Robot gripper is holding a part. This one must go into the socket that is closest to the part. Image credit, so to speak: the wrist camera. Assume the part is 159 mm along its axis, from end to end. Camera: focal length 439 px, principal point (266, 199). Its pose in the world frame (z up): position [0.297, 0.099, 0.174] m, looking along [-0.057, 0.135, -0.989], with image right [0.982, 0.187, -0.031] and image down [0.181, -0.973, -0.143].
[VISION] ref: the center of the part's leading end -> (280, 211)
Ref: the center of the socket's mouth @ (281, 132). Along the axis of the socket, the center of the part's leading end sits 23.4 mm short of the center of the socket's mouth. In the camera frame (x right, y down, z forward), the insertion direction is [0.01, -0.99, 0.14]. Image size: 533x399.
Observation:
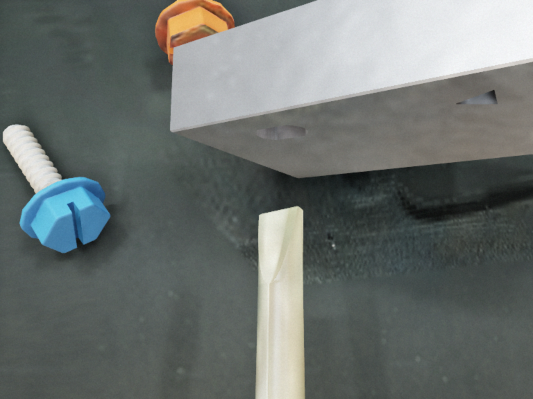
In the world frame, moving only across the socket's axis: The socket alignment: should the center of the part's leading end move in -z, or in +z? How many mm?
-z, 5 mm
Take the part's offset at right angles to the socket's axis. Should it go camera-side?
No.
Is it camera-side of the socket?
Yes.
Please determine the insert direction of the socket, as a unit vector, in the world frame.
[-0.18, 0.98, 0.00]
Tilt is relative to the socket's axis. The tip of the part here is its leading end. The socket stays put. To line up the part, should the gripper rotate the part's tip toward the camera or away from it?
Rotate the tip 15.5° toward the camera.
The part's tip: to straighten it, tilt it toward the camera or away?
Toward, by 15.5°.
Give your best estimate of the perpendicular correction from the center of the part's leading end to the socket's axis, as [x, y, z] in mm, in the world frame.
[0.2, 0.0, -4.6]
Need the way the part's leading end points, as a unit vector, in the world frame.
[-0.17, 0.95, -0.27]
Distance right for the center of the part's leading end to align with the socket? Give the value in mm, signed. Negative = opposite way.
0
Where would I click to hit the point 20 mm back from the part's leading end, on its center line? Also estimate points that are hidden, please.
(280, 284)
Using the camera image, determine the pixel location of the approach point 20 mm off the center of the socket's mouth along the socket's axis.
(281, 201)
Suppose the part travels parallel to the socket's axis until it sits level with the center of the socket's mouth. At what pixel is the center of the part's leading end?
(281, 128)
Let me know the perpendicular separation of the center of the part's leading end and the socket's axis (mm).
5 mm
